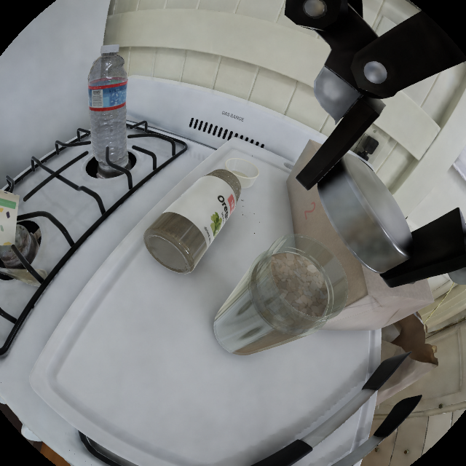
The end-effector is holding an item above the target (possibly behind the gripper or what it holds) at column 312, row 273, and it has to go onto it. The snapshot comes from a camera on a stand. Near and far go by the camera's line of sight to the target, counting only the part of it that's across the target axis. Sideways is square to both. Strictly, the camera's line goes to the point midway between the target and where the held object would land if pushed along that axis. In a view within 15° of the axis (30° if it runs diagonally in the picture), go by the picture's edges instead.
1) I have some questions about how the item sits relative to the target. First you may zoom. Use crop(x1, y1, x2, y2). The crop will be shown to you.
crop(200, 110, 460, 370)
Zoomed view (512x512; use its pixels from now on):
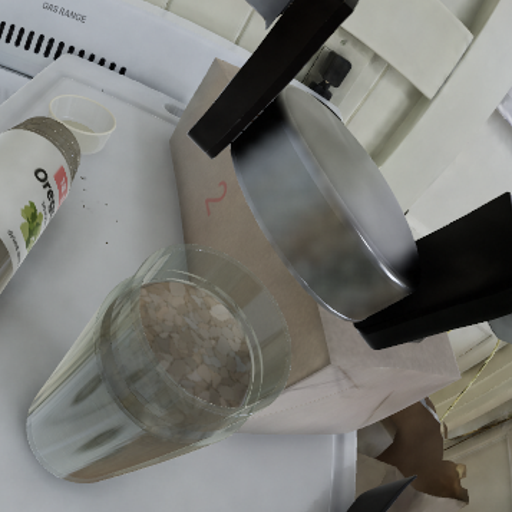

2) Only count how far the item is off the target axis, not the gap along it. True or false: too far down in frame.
False

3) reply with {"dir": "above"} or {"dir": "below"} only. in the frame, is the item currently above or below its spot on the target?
{"dir": "above"}

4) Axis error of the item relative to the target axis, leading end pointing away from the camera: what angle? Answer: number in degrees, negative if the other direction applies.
-3

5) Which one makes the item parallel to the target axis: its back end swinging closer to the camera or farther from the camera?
Closer

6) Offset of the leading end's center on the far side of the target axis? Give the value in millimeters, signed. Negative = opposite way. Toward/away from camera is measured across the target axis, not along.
16

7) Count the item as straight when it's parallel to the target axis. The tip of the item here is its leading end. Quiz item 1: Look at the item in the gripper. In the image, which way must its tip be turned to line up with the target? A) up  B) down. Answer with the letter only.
B

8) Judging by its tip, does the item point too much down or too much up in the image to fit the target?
up

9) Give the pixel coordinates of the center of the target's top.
[220, 321]

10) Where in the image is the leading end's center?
[311, 214]

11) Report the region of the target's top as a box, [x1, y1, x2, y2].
[130, 242, 291, 416]

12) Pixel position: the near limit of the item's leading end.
[273, 253]

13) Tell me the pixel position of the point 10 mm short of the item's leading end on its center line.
[350, 185]

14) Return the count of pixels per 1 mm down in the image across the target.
5.0

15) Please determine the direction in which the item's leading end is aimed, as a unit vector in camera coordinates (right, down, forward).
[-0.40, 0.49, 0.77]

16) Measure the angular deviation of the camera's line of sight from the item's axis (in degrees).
69 degrees

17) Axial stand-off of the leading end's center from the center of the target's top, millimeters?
22 mm

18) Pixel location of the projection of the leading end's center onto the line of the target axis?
[293, 253]
